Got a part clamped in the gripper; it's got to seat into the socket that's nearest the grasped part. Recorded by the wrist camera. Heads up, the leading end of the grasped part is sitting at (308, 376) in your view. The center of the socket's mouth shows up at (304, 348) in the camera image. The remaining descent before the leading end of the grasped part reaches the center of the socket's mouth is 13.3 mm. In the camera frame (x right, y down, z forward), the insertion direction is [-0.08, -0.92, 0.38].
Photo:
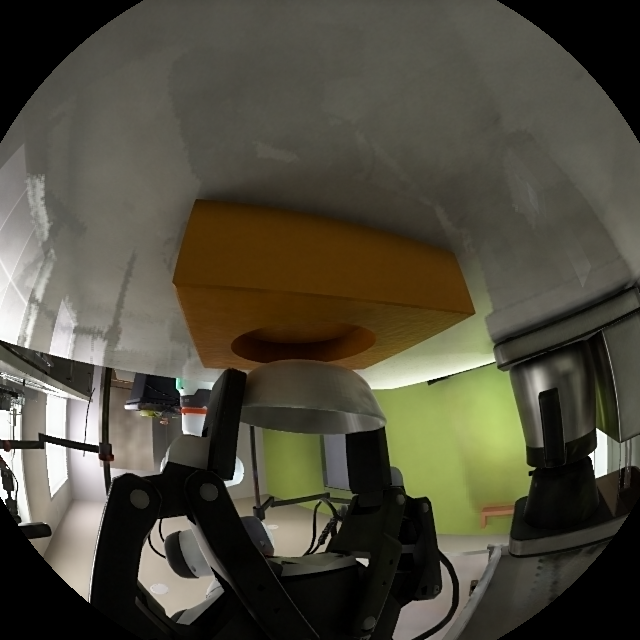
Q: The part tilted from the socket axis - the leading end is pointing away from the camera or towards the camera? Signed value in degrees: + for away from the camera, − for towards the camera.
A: 10.5

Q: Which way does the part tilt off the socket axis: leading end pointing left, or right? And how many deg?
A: Right, 7.8°
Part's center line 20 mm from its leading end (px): (304, 419)
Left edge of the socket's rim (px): (233, 352)
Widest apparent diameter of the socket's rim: 146 px
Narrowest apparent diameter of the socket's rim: 42 px
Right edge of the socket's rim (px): (374, 343)
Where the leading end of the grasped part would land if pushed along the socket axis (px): (306, 348)
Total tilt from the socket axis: 13.1°
